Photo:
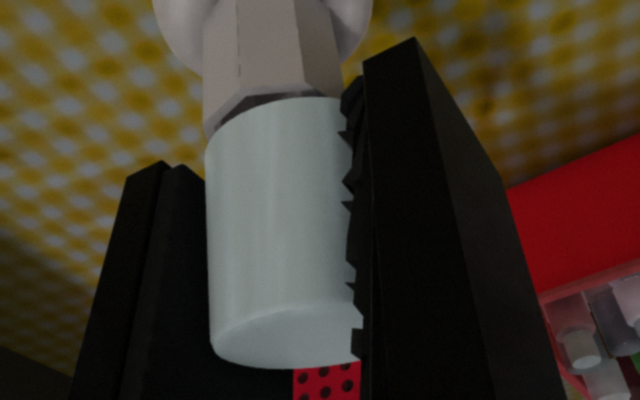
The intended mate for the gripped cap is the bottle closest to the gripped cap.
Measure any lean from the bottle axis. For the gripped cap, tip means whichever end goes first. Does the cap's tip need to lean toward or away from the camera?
It needs to lean away from the camera.

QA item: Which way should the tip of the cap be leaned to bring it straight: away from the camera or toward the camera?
The tip should be leaned 8° away from the camera.

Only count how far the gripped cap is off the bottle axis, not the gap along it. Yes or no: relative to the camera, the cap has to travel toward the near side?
Yes

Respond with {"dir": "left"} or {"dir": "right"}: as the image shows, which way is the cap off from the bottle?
{"dir": "right"}

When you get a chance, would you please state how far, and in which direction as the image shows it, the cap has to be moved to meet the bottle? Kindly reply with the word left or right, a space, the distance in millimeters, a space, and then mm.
left 2.8 mm

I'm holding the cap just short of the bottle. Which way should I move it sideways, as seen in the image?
Left.
